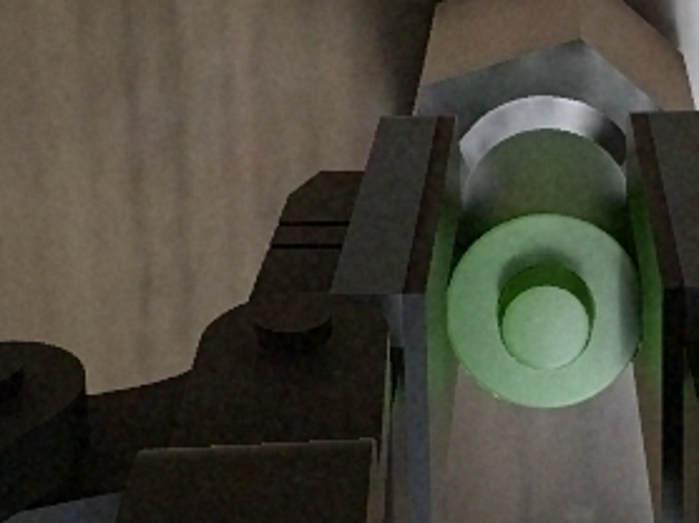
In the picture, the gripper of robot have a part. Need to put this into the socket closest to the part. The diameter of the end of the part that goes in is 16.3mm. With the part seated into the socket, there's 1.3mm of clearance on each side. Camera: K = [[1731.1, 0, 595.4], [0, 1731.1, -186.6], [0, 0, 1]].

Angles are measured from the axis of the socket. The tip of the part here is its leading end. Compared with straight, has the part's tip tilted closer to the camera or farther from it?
Farther from the camera.
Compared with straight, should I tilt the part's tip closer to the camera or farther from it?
Closer to the camera.
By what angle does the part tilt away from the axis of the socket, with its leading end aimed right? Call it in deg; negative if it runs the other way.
0
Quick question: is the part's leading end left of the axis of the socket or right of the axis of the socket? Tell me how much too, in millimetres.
Right, 0.2 mm
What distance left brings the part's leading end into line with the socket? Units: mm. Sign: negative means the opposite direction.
0.2
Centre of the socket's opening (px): [544, 189]
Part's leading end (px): [546, 210]
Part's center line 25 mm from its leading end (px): [545, 313]
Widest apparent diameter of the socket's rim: 197 px
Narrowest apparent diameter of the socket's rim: 182 px
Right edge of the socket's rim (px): [643, 188]
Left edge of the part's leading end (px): [460, 211]
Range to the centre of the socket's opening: 17.1 cm
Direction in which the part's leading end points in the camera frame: [-0.03, -0.10, 0.99]
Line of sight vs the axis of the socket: 24°
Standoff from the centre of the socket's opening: 3.9 mm
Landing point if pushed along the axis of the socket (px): [546, 193]
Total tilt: 6°
